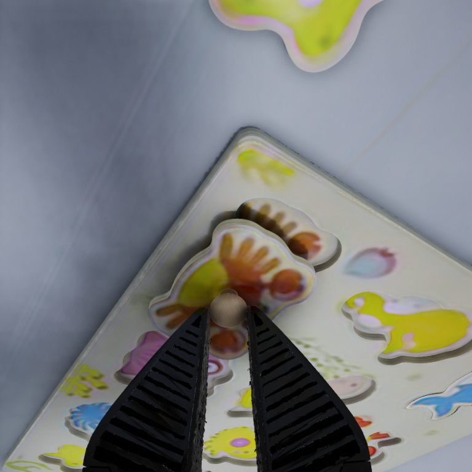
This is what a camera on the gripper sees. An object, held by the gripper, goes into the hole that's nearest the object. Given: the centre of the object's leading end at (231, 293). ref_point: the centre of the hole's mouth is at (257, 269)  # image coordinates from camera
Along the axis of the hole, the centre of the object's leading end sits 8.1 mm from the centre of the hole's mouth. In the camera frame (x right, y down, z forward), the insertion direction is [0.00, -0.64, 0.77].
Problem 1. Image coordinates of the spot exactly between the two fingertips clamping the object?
(228, 311)
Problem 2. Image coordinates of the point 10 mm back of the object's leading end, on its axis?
(231, 312)
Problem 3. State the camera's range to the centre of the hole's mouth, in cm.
15.1 cm
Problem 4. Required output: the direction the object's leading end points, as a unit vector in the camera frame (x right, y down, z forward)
[-0.02, -0.53, 0.85]
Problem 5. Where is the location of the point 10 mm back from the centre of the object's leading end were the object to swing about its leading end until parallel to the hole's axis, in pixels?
(231, 314)
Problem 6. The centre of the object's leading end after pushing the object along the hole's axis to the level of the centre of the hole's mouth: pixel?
(231, 277)
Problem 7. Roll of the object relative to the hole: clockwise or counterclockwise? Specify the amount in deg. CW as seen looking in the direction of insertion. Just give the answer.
clockwise, 3°
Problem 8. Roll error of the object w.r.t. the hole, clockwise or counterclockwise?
clockwise
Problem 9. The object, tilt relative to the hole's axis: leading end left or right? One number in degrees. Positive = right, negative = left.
-1
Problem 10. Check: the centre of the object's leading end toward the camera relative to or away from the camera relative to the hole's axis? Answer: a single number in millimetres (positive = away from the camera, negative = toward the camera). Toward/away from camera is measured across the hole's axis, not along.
4
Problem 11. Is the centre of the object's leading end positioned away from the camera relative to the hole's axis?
yes
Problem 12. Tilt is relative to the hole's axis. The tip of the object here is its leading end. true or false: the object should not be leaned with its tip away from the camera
true
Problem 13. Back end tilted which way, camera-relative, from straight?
Toward the camera.
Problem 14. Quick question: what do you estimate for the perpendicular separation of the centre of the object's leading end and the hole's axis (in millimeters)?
11 mm
